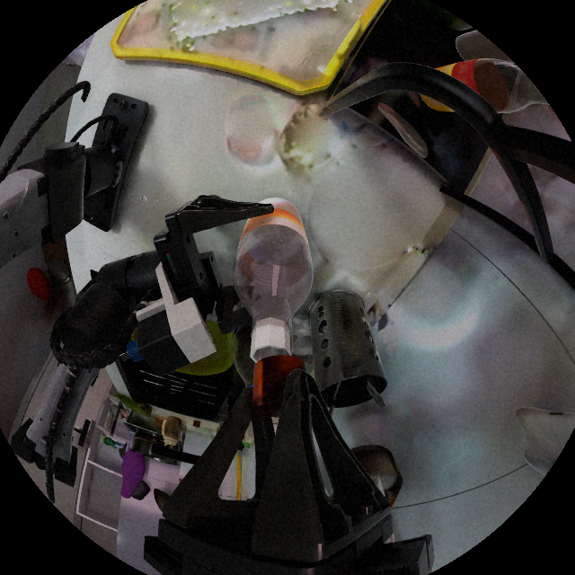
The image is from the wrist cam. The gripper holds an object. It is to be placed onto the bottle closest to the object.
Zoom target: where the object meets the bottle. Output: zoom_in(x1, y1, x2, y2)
zoom_in(230, 330, 330, 430)
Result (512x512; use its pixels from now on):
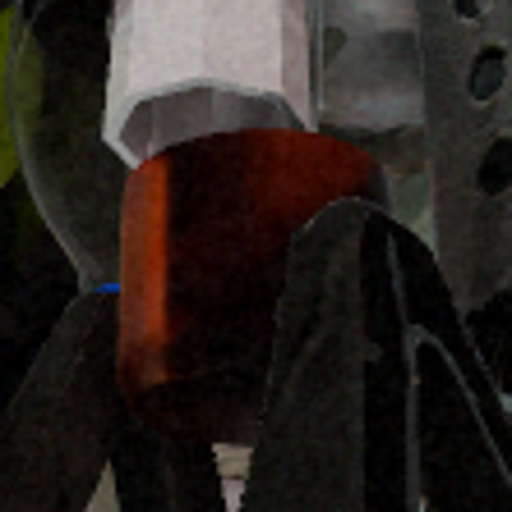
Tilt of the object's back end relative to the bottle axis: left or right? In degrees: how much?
2° right
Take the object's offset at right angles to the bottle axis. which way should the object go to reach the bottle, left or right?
left
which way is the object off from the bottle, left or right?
right
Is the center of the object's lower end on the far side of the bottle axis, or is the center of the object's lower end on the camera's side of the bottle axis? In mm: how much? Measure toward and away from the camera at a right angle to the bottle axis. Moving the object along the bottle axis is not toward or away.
1.0 mm to the camera's side
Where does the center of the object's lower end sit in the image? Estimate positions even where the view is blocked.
(257,199)
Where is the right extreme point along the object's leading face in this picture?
(390,194)
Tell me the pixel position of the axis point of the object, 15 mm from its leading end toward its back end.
(264,330)
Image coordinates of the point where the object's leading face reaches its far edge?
(255,257)
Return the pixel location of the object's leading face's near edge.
(260,128)
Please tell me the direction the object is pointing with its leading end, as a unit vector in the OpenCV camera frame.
[-0.06, -0.64, 0.77]
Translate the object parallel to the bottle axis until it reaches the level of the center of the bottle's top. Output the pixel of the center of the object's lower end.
(256,133)
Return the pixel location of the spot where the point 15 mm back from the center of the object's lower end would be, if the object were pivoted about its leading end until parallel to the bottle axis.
(259,328)
